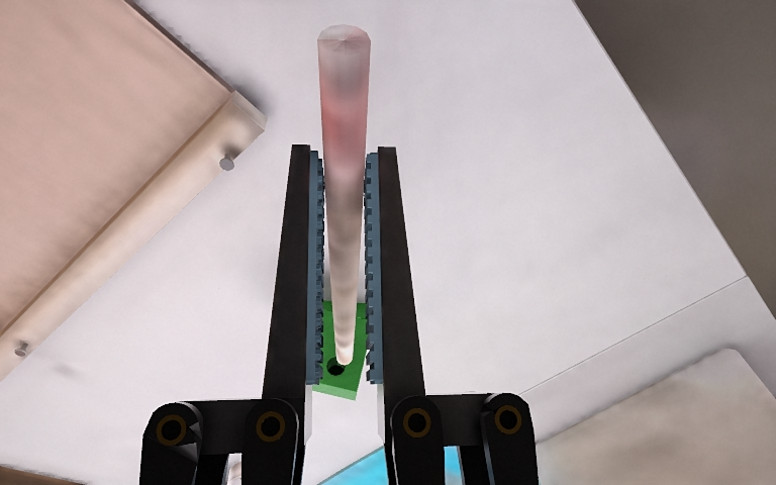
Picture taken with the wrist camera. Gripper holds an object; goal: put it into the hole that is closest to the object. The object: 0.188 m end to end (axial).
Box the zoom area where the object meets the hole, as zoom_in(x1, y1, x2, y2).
zoom_in(290, 310, 400, 420)
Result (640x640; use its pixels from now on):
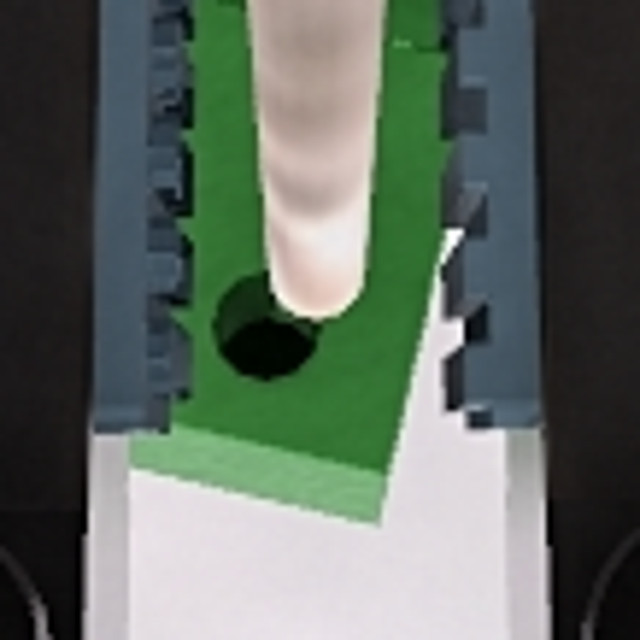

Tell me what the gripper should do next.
Tilt the object's tail end 6 deg down in the image, pivoting on its leading end. Move the object 4.8 mm left and 2.7 mm up in the image. Then guide it straight in.

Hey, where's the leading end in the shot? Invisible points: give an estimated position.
(317, 273)

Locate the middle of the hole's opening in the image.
(267, 325)

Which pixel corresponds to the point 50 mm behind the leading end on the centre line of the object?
(316, 41)

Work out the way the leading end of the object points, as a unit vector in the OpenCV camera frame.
[-0.07, 0.55, 0.83]

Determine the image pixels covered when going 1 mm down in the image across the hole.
9.9

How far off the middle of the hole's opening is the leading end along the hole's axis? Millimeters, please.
Can't tell exactly when looking along the axis: roughly 14 to 45 mm. A side view would help.

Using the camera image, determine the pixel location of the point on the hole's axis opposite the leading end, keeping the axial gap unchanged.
(265, 242)

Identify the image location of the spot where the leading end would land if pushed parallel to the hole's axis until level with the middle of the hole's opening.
(313, 353)
